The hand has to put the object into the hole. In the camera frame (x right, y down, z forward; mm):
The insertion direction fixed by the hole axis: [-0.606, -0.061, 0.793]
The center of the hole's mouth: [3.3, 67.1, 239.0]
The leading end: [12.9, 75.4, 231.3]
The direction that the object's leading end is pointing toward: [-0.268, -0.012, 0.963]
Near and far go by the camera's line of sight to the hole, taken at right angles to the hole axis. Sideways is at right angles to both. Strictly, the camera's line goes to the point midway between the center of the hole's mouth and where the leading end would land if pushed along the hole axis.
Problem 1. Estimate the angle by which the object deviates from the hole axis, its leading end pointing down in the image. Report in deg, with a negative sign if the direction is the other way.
-8.1
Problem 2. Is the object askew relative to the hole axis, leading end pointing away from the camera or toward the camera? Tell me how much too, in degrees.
Away, 20.5°
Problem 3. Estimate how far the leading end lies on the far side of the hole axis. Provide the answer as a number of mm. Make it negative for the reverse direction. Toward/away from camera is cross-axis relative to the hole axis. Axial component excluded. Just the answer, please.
6.2
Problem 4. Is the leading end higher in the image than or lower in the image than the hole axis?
Lower
